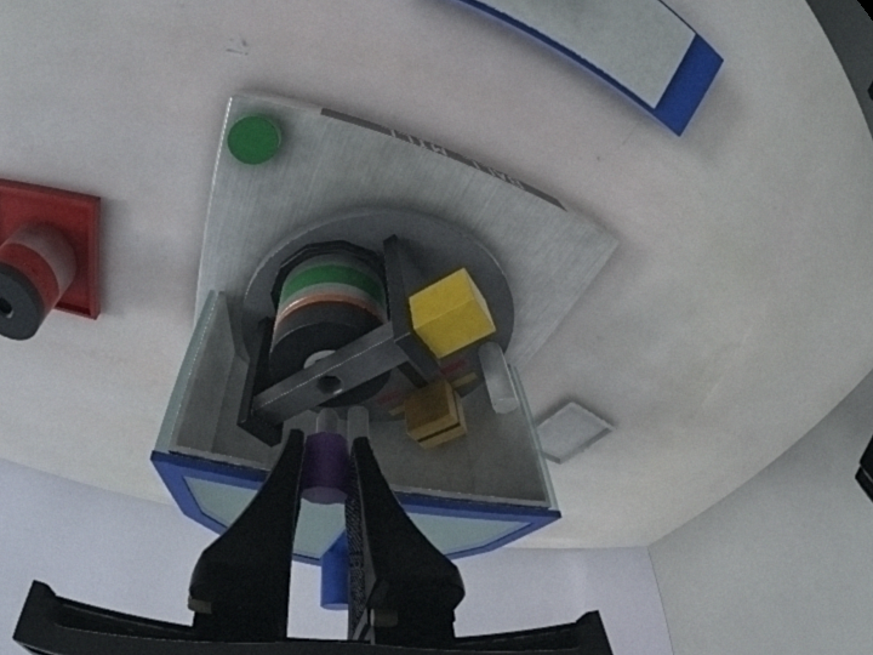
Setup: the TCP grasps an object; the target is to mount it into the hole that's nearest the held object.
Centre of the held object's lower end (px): (328, 411)
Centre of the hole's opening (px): (329, 385)
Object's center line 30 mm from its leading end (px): (324, 481)
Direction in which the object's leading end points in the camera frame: [0.01, -0.78, 0.62]
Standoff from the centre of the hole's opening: 10.3 mm
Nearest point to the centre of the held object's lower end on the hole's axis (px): (328, 405)
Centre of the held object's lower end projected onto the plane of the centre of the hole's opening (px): (329, 392)
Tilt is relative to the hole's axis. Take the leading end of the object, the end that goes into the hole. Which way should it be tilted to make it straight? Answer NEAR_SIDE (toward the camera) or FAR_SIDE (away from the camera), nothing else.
FAR_SIDE
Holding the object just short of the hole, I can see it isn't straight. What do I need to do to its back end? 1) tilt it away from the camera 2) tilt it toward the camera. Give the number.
2
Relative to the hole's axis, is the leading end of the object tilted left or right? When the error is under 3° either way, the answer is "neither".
neither
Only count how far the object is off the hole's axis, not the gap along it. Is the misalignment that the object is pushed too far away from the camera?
Yes
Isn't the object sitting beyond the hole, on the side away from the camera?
Yes
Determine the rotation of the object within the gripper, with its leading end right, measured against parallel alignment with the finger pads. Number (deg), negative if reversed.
0
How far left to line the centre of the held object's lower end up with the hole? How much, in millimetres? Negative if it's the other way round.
-0.1
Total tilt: 4°
